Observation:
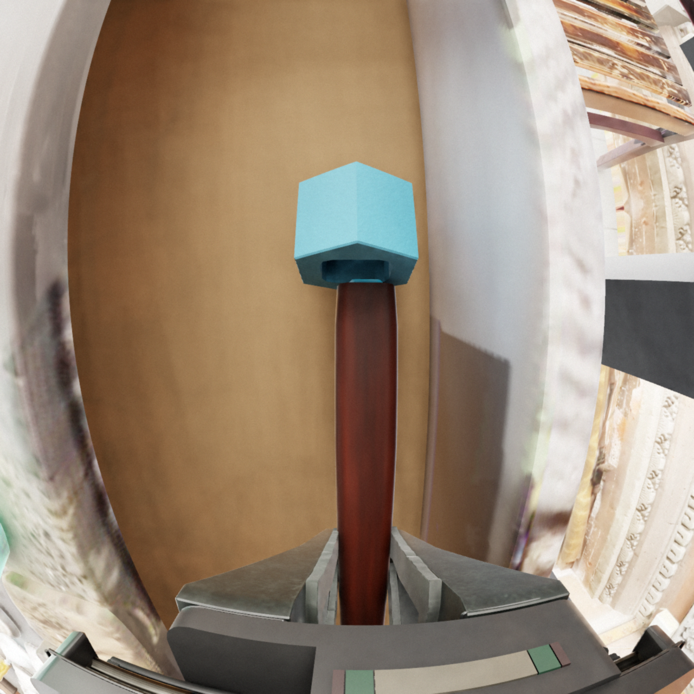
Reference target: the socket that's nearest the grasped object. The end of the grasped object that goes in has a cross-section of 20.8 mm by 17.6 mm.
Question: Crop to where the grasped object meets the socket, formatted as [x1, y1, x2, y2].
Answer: [230, 190, 520, 480]
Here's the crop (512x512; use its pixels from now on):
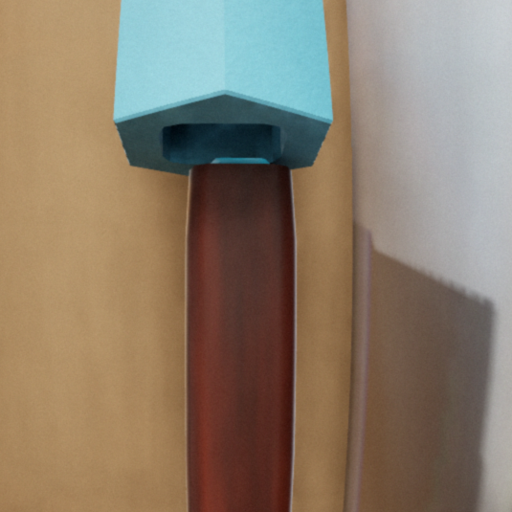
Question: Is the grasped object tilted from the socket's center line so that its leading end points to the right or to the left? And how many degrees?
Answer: right, 1°
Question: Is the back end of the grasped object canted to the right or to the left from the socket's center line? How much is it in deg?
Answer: left, 1°
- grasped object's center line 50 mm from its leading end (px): [239, 415]
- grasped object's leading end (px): [239, 164]
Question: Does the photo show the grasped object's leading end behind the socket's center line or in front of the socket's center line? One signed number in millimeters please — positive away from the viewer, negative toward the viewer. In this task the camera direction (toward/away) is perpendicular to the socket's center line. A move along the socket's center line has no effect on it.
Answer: +7.8
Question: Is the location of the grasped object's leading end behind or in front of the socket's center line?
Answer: behind
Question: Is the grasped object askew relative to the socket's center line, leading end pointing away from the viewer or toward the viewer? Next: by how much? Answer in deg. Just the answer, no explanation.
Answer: 0°
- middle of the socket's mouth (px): [222, 145]
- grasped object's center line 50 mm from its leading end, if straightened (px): [241, 415]
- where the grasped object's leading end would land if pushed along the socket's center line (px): [239, 159]
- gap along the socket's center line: 1.0 mm
